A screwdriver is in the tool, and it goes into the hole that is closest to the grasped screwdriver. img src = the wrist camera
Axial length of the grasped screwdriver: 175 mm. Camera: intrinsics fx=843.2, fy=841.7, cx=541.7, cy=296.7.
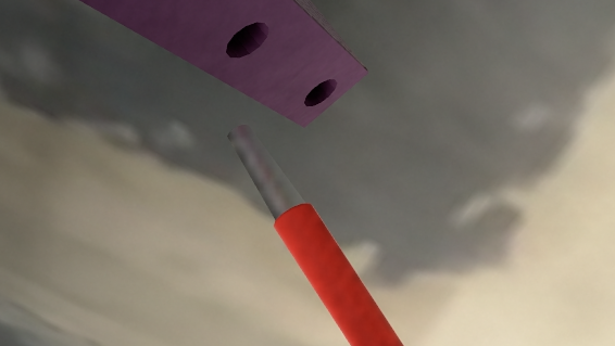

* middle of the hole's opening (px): [247, 40]
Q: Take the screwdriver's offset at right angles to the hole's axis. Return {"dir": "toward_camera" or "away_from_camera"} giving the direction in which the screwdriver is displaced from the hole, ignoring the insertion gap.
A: {"dir": "toward_camera"}
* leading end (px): [238, 131]
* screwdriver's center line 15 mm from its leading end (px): [296, 220]
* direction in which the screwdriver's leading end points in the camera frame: [-0.56, -0.83, 0.09]
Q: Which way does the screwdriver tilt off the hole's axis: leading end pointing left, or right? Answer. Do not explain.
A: right
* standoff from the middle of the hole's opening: 0.0121 m
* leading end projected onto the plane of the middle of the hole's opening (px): [184, 64]
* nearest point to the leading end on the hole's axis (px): [299, 103]
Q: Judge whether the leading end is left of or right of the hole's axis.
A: left
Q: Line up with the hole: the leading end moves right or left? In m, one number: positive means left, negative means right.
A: -0.0091
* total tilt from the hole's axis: 6 degrees
